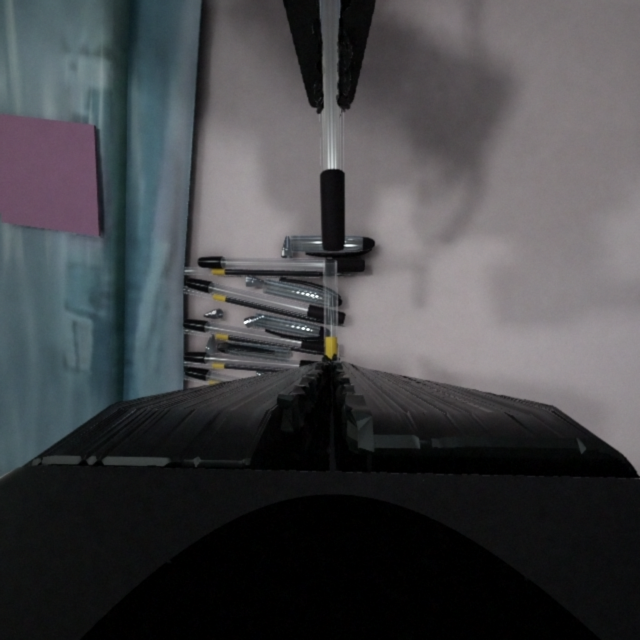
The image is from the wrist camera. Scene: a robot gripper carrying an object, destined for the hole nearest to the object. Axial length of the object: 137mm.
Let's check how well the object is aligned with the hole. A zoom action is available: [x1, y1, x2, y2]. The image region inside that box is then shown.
[270, 230, 380, 340]
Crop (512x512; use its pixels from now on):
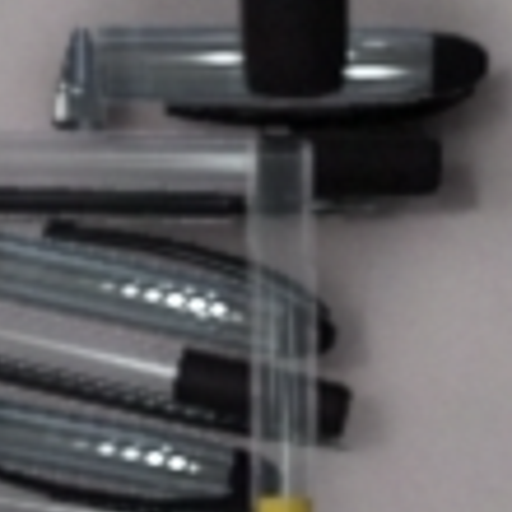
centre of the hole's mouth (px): [295, 94]
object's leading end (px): [279, 147]
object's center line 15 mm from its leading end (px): [282, 315]
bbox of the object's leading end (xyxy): [248, 137, 311, 157]
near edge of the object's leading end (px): [279, 137]
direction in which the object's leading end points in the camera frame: [-0.01, -1.00, 0.07]
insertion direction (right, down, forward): [-0.04, -0.97, -0.23]
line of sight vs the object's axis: 72°
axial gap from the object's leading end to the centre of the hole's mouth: 4.5 mm
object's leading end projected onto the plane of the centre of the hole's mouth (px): [277, 95]
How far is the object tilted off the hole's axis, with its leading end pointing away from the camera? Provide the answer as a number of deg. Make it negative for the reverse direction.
+18
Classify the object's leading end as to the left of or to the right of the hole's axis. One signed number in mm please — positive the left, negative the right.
+1.5
